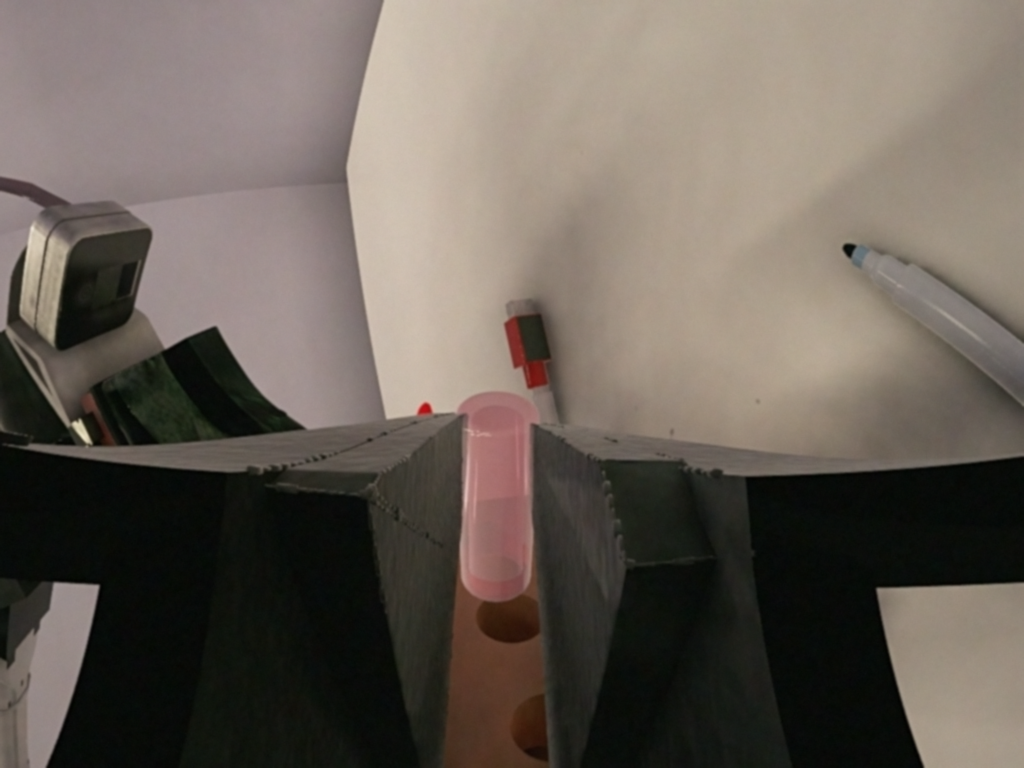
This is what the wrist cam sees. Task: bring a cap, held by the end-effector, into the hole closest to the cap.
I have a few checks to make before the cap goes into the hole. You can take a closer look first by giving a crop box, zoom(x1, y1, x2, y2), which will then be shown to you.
zoom(300, 320, 670, 690)
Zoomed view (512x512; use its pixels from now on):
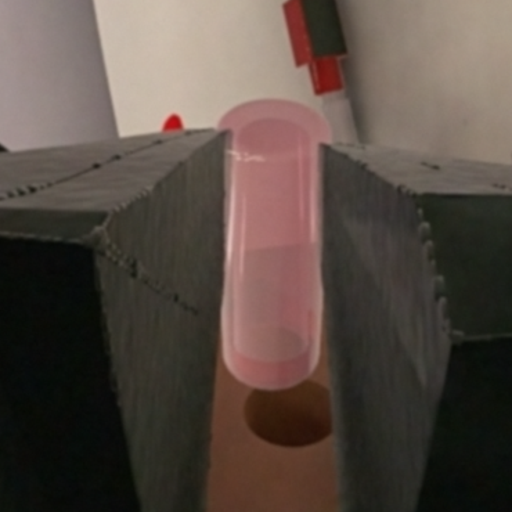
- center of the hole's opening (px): (291, 410)
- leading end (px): (271, 352)
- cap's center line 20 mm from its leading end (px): (271, 252)
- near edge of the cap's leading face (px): (269, 390)
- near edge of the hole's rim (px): (291, 447)
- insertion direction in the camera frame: [-0.03, 0.93, 0.36]
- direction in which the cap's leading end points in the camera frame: [-0.03, 0.88, 0.48]
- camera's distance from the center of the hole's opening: 10.9 cm
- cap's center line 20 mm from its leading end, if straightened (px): (273, 239)
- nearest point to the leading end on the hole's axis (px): (294, 352)
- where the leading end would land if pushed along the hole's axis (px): (270, 411)

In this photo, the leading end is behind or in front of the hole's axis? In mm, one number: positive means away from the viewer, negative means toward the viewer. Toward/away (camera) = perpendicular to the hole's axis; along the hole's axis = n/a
-0.2

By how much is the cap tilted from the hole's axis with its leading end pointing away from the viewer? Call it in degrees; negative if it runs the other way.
7.5
